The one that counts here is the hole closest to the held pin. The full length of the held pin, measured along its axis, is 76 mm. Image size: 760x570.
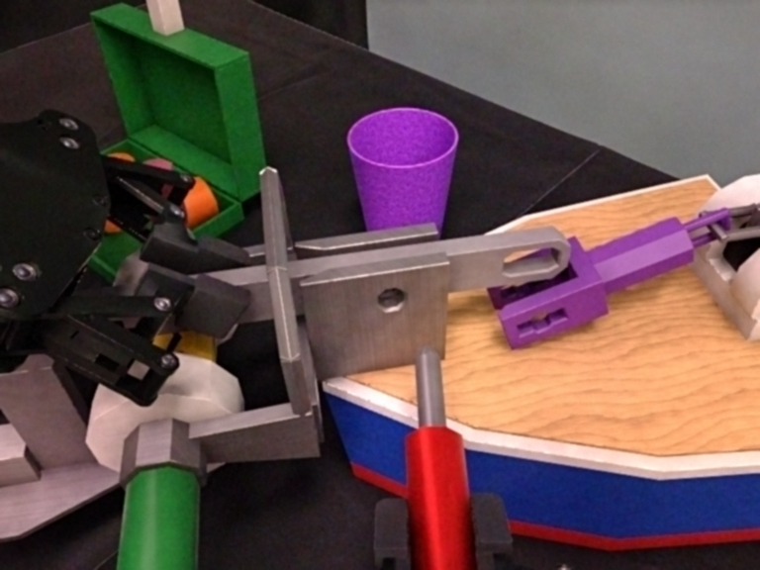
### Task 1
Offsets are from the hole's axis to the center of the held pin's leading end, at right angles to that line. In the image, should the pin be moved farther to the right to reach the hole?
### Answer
No
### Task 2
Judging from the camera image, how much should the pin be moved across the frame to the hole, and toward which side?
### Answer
6.8 mm toward the left
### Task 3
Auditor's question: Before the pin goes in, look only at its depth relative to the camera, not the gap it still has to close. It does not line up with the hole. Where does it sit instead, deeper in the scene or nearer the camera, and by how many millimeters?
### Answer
Deeper in the scene, 2.6 mm
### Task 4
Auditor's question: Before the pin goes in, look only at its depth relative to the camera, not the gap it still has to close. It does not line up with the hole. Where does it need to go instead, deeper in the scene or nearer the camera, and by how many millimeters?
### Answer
Nearer the camera, 2.6 mm
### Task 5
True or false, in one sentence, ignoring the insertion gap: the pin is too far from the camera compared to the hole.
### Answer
True, it is too far from the camera.
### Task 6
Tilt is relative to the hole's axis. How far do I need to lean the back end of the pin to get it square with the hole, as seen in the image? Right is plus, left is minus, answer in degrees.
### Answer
9°
